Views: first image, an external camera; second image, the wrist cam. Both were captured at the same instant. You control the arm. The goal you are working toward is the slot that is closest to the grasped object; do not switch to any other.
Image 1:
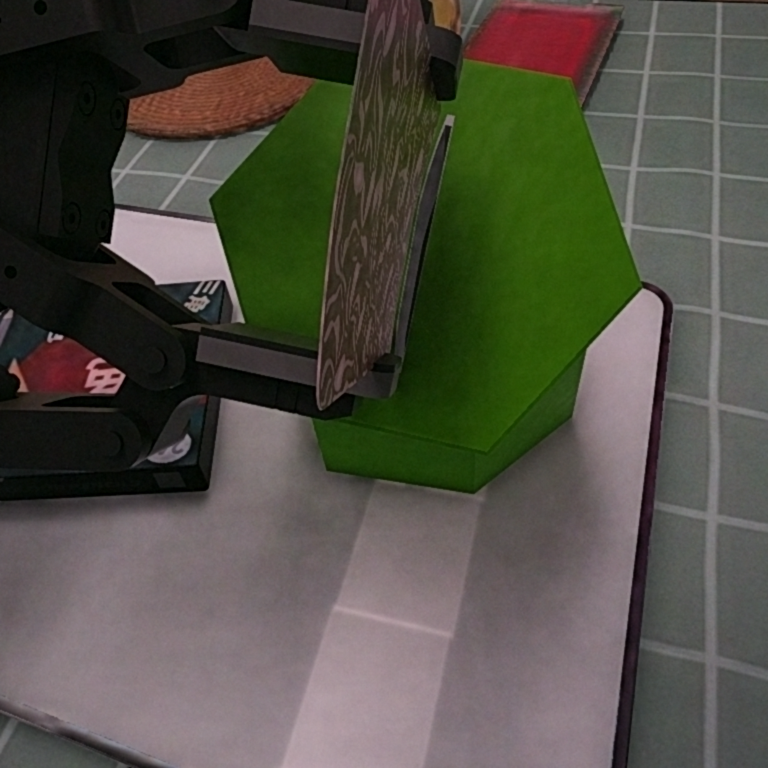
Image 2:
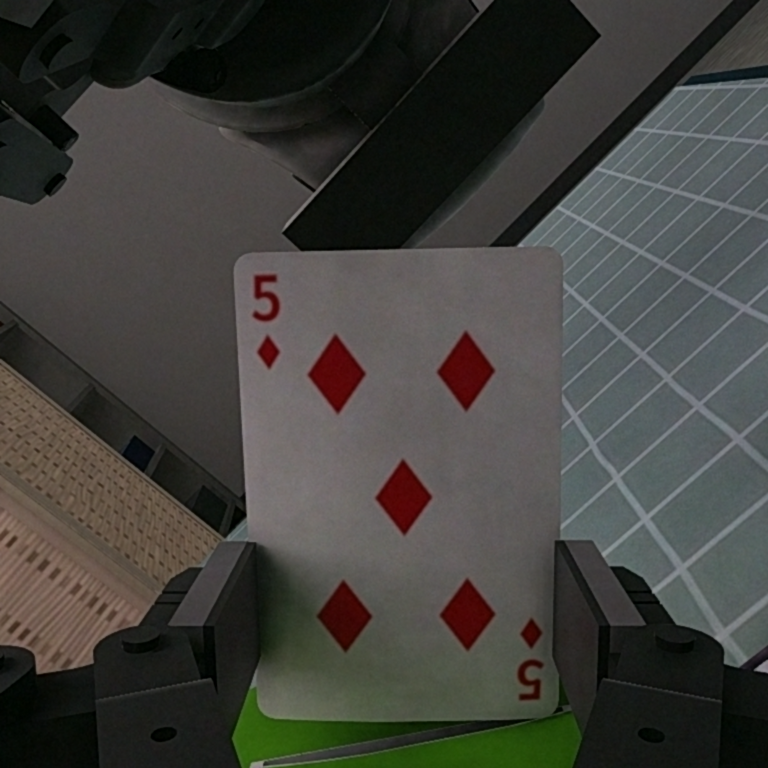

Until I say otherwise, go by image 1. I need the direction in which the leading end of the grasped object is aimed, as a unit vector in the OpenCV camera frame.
[0.12, -0.12, 0.99]
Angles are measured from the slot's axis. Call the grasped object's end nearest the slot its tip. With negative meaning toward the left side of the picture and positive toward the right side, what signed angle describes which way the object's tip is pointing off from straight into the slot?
+3.7°
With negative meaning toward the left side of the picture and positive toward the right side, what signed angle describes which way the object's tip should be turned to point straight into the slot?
-3.7°
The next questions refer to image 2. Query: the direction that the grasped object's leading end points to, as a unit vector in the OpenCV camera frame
[0.02, 0.99, 0.17]
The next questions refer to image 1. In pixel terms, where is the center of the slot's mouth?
[419, 241]
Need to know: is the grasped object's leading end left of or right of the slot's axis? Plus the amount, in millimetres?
left, 1.6 mm
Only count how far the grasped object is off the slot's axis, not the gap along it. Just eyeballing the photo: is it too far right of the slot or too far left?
It's too far left.
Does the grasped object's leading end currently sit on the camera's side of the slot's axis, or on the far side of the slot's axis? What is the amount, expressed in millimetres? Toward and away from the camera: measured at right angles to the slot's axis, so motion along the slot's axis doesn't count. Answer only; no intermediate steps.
far side, 0.4 mm
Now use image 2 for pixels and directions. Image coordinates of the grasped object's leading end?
[407, 719]
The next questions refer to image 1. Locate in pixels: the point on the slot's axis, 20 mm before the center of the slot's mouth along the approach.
[417, 216]
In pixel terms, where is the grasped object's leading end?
[411, 234]
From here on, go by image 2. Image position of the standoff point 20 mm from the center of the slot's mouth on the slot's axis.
[390, 641]
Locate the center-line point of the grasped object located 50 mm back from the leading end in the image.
[402, 455]
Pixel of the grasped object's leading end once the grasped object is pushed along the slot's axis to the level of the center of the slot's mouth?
[412, 744]
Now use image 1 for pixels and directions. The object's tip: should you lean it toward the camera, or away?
toward
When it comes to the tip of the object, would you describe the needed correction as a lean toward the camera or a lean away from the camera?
Toward
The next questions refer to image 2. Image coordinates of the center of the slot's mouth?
[411, 739]
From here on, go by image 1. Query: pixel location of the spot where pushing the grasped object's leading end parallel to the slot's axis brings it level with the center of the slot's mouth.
[412, 241]
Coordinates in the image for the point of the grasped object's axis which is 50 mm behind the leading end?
[386, 205]
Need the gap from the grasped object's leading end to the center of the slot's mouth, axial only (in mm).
5.2 mm
